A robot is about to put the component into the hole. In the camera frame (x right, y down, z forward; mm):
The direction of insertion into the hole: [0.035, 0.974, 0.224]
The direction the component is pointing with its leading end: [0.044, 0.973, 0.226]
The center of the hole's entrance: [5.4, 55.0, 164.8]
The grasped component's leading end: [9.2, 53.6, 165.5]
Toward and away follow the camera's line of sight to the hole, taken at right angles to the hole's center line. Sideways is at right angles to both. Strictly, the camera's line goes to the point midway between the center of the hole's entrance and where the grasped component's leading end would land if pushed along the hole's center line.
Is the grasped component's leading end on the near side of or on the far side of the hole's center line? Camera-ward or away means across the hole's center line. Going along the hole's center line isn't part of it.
far side

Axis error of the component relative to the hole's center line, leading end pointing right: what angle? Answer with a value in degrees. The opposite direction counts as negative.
0.5

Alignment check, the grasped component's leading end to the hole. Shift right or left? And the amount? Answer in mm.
4 mm left
